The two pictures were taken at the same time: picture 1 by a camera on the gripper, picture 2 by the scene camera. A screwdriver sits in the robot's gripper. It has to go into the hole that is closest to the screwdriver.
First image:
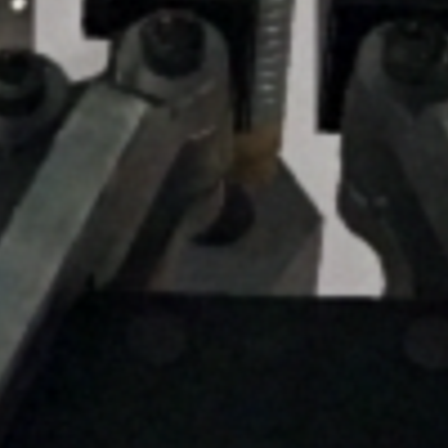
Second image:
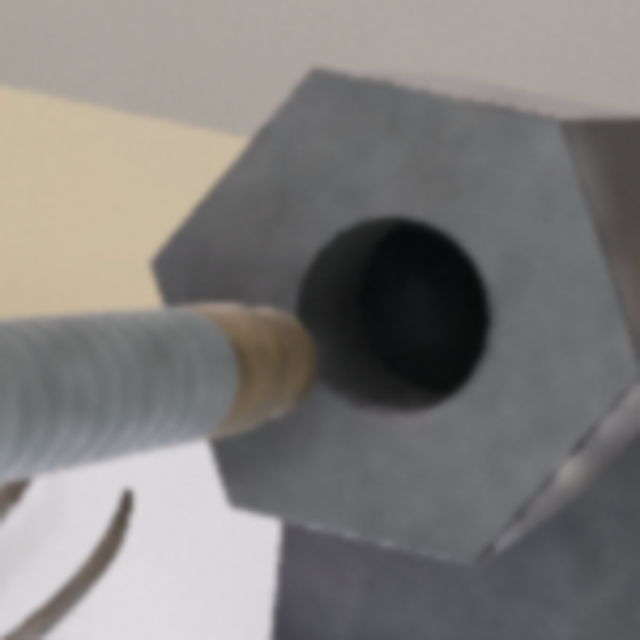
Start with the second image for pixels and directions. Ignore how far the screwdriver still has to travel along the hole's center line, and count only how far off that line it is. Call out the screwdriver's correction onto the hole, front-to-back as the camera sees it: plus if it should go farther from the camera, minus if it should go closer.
-7 mm
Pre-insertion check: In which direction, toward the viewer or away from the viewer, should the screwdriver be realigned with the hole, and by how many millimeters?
Toward the viewer, 7 mm
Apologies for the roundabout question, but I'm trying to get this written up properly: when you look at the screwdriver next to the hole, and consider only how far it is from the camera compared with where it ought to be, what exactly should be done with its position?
Move it closer to the camera
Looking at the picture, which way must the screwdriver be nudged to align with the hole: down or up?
Up
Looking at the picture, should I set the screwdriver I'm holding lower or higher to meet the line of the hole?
higher
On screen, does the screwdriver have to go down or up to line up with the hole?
Up
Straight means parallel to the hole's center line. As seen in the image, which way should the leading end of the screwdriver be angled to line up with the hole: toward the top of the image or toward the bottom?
top
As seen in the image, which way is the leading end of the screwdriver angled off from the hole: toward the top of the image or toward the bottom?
bottom
